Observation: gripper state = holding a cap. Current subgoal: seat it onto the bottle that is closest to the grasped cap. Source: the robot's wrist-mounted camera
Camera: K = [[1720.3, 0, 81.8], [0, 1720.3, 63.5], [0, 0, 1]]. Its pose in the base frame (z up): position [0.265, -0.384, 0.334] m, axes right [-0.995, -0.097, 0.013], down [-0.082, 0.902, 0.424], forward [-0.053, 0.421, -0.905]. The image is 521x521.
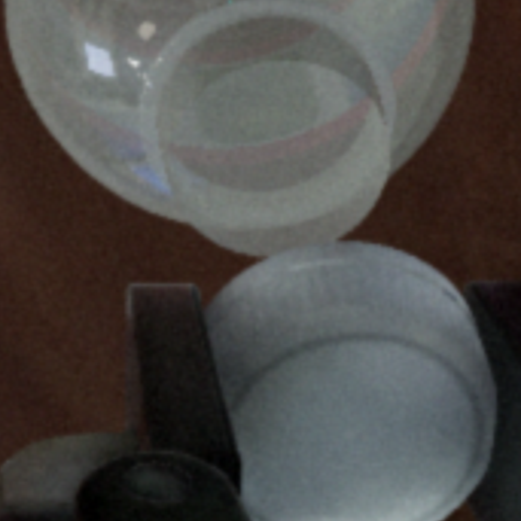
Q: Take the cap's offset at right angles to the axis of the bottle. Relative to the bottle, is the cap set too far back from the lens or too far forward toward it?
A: Too far back from the lens, 8 mm.
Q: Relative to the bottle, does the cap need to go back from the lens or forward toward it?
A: Forward toward the lens, 8 mm.
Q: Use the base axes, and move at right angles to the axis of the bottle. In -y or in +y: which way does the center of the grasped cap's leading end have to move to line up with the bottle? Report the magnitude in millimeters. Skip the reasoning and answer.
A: -y, 7 mm
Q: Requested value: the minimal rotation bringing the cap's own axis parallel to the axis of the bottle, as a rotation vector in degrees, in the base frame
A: [1, 1, 0]
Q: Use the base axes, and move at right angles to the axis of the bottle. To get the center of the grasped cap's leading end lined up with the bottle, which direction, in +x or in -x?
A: +x
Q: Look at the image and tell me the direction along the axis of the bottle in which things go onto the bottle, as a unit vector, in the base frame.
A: [0.00, 0.00, -1.00]
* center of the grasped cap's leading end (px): (330, 365)
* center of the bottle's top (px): (278, 161)
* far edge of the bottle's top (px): (301, 255)
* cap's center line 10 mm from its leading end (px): (348, 430)
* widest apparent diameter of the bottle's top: 226 px
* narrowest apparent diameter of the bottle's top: 196 px
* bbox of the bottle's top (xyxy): [166, 59, 390, 258]
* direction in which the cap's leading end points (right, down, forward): [-0.03, -0.44, 0.90]
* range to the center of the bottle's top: 19.0 cm
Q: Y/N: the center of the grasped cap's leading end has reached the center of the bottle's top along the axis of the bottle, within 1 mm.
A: no
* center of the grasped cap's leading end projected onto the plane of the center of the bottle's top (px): (295, 222)
